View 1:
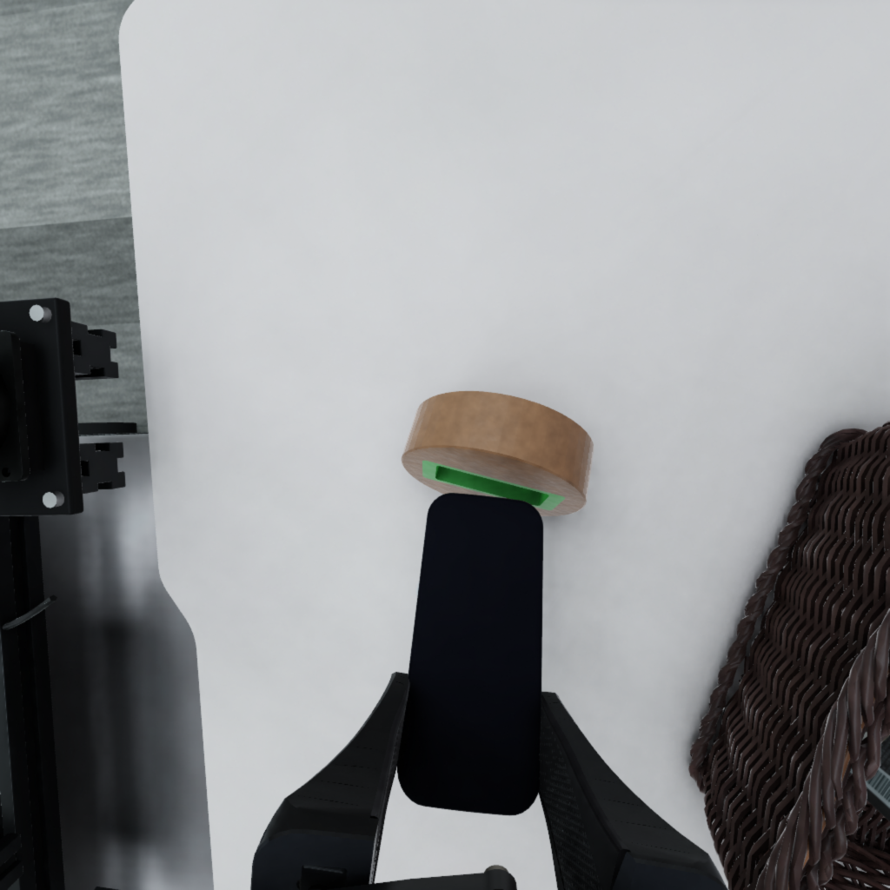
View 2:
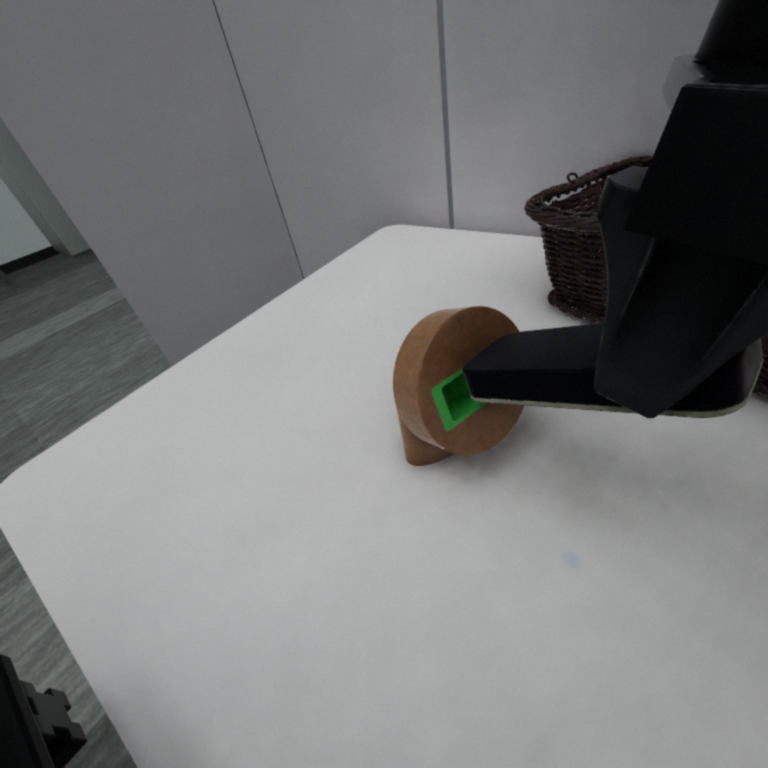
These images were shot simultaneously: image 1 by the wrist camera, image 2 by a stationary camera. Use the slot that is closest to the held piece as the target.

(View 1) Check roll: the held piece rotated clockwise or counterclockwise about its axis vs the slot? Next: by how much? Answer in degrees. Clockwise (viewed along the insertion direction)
Clockwise, 1 degree

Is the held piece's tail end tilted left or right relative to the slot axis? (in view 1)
Right

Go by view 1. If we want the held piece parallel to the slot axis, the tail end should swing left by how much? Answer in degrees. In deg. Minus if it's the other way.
+9

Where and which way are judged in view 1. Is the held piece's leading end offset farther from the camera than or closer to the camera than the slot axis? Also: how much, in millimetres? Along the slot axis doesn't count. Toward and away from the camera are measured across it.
Closer, 14 mm

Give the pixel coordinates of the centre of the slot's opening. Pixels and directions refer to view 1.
(489, 486)

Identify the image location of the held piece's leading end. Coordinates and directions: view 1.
(484, 499)

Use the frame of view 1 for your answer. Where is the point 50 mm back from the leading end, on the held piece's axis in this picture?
(476, 618)

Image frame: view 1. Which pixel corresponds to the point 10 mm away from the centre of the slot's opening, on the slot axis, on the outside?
(485, 505)

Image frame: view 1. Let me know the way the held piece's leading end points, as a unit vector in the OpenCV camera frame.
[0.10, -0.92, 0.38]

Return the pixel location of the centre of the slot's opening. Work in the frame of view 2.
(479, 382)

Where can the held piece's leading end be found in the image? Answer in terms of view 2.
(484, 365)

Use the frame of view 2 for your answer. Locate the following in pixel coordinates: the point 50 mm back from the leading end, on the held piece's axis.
(572, 363)

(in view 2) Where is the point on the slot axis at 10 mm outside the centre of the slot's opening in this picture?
(491, 384)

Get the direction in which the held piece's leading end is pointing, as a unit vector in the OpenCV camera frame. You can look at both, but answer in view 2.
[-0.60, -0.02, 0.80]

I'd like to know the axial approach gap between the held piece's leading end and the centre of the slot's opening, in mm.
11 mm

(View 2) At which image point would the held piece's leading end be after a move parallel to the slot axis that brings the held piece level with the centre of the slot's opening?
(471, 364)

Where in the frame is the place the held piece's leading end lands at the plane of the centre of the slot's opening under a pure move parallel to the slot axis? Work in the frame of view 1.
(489, 478)
